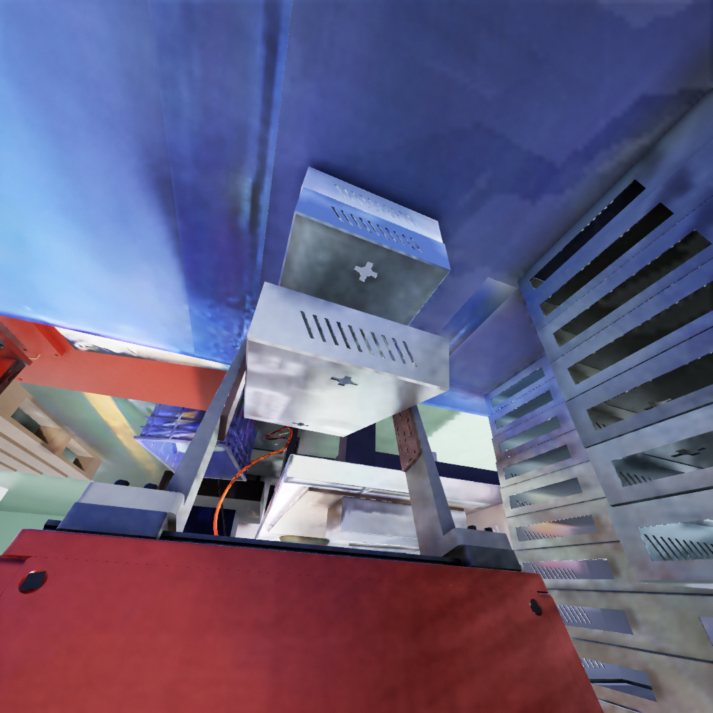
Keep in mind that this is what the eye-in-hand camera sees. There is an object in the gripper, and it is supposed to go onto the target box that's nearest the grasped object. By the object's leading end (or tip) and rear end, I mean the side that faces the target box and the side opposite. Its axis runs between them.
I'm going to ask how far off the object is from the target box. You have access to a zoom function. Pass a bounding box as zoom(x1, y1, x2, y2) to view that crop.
zoom(140, 100, 570, 530)
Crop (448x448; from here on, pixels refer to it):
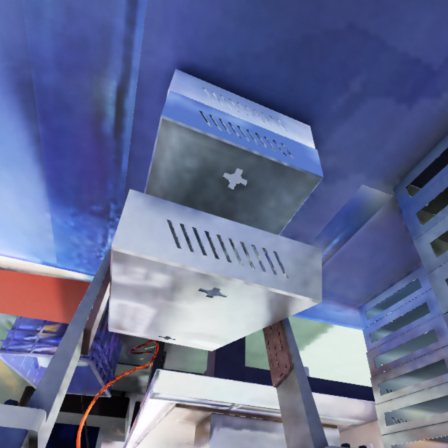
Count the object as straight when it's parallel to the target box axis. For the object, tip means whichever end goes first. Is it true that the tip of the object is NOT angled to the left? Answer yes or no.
yes
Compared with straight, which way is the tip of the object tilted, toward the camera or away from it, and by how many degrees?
Toward the camera, 13°
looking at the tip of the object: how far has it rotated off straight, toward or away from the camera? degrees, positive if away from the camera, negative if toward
-13°
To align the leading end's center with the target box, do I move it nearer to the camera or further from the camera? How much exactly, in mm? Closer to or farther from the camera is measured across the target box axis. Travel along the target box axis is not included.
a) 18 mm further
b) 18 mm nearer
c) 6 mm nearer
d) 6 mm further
c
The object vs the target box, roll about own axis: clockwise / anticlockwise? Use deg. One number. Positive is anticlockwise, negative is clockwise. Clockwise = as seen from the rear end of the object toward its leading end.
0
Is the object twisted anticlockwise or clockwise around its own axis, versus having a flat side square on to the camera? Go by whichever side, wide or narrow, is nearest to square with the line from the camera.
Clockwise
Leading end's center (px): (190, 281)
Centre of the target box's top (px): (201, 245)
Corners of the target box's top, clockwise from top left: (160, 114), (324, 177), (221, 311), (122, 288)
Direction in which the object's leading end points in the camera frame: [0.13, -0.90, 0.42]
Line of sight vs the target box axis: 49 degrees
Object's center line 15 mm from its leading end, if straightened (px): (187, 300)
